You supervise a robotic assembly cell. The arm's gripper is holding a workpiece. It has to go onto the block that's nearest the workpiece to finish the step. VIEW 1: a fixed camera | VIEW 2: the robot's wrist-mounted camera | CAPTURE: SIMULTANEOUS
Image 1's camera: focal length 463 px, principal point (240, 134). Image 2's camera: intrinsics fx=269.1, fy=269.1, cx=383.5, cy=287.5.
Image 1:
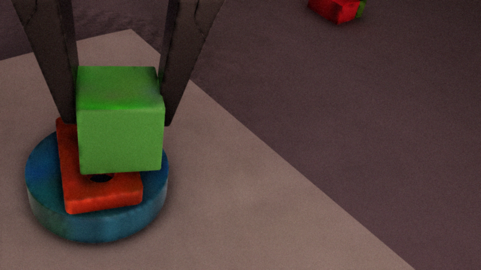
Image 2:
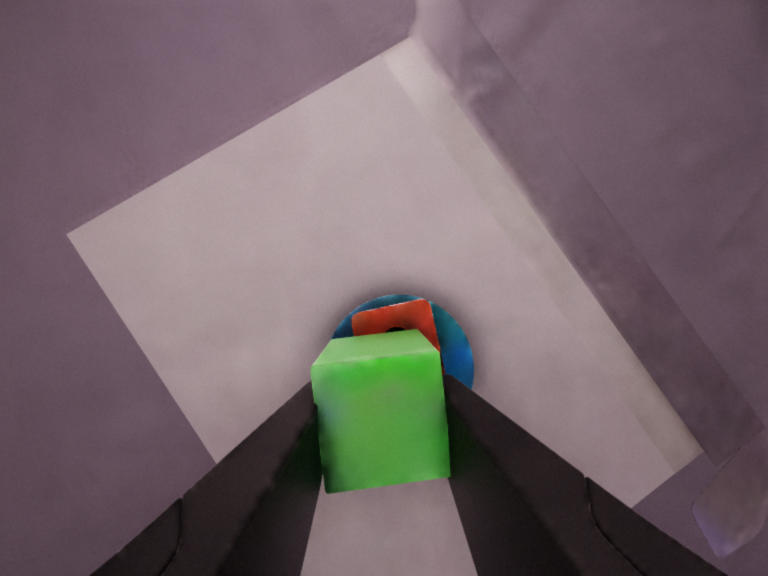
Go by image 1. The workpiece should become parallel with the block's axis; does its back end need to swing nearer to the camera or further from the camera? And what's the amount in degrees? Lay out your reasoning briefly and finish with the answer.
If it were straight, the workpiece would be seen about 46° from end-on
It's seen about 50° from end-on
Its back end leans 50 - 46 = 4° further from the camera, so its leading end points nearer to the camera
Final answer: 4° nearer
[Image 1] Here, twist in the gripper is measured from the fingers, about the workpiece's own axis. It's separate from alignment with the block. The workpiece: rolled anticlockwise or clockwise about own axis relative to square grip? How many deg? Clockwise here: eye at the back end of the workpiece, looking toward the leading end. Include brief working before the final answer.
Across its leading end, its midline runs from (80, 150) to (156, 146)
Square in the fingers, that would run from (80, 148) to (156, 148)
So it's rolled about 5° anticlockwise
Final answer: 5° anticlockwise
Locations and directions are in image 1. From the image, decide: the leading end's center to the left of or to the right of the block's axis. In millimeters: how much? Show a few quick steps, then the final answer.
Leading end at (119, 148), block at (97, 151)
Gap along the axis ≈ 1.3 mm
Pushed straight on, it lands at (119, 150)
Its miss has a component of 21.9 px to the right
Scale that way ≈ 2.84 px/mm
Offset = 21.9 / 2.84 = 7.7 mm
Final answer: 7.7 mm right
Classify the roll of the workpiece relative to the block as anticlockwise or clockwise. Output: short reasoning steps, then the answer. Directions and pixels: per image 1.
Across its leading end, its midline runs from (80, 150) to (156, 146)
Matched to the block, that would run from (80, 152) to (155, 144)
So it's rolled about 5° clockwise
Final answer: clockwise
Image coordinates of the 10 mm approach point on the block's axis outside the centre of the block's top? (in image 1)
(96, 130)
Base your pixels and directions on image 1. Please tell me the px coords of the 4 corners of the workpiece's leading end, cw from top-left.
(79, 127), (151, 125), (161, 171), (80, 176)
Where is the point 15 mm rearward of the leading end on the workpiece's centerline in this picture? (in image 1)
(119, 115)
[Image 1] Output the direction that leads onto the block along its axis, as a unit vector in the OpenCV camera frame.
[-0.17, 0.74, 0.65]
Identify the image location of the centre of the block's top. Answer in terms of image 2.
(404, 374)
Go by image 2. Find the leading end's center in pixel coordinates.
(379, 377)
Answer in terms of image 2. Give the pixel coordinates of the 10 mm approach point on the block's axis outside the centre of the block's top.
(408, 384)
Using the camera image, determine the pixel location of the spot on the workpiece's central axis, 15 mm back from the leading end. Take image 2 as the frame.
(380, 398)
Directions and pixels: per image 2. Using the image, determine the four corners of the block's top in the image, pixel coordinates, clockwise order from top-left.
(348, 314), (429, 297), (459, 434), (377, 454)
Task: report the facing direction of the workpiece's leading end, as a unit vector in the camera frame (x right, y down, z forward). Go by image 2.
[-0.04, -0.02, 1.00]
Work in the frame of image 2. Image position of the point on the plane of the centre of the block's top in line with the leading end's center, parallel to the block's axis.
(379, 376)
